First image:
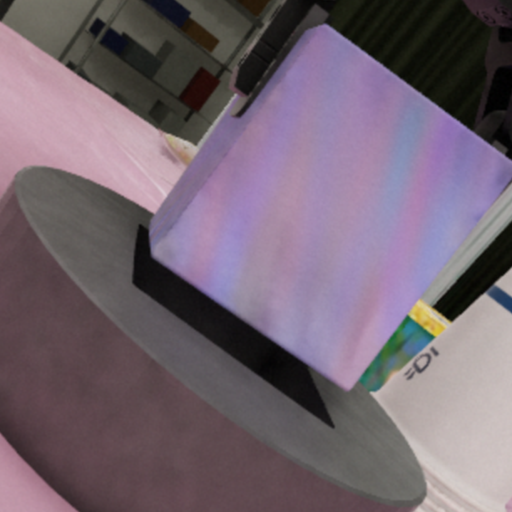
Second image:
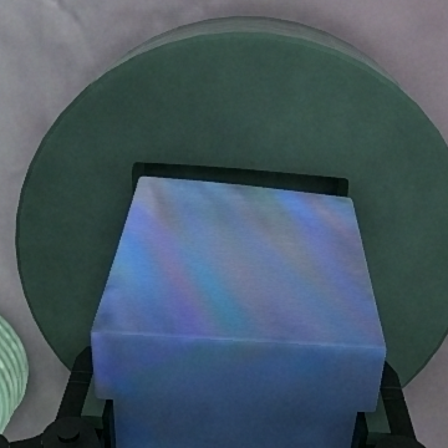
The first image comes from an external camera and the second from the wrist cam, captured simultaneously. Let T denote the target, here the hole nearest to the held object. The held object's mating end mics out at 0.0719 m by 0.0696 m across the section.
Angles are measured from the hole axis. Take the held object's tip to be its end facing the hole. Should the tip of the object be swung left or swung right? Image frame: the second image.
It should be swung right.
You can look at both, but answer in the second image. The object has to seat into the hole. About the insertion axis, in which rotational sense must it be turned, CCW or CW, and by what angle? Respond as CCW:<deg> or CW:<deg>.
CCW:2
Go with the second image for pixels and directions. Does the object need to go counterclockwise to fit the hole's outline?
Yes
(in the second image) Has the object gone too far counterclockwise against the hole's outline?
No
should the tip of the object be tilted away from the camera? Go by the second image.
yes
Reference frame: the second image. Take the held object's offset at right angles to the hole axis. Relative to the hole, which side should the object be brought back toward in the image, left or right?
Left
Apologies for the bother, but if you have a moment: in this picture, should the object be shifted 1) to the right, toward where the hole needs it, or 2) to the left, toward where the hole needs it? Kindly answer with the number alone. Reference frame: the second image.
2
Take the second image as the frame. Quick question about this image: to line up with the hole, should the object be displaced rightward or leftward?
It should be displaced leftward.
